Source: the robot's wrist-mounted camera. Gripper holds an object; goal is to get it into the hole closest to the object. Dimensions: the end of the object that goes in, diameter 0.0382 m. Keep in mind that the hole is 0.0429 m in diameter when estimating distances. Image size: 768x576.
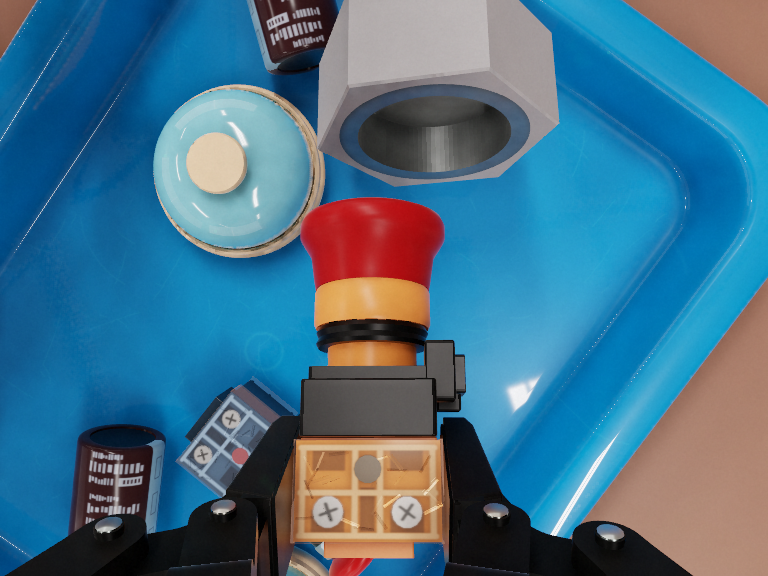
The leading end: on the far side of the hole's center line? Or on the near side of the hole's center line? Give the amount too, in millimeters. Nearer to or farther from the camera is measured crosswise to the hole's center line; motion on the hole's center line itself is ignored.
3 mm to the near side
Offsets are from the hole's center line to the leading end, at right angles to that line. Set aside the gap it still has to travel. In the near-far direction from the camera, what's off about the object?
It's too near the camera.
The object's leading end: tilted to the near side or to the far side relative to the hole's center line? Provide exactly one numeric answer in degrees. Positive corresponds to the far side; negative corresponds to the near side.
-1
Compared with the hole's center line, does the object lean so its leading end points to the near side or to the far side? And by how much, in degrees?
1° to the near side
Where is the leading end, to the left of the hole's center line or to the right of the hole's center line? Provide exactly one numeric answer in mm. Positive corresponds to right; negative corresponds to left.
-17
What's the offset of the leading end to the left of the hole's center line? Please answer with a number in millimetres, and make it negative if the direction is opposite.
17
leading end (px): (372, 218)
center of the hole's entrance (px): (433, 138)
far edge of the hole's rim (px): (431, 172)
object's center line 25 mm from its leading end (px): (372, 310)
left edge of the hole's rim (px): (357, 140)
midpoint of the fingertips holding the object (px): (372, 456)
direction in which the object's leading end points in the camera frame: [0.00, -0.97, 0.25]
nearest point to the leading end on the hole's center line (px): (436, 221)
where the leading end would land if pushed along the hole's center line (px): (372, 134)
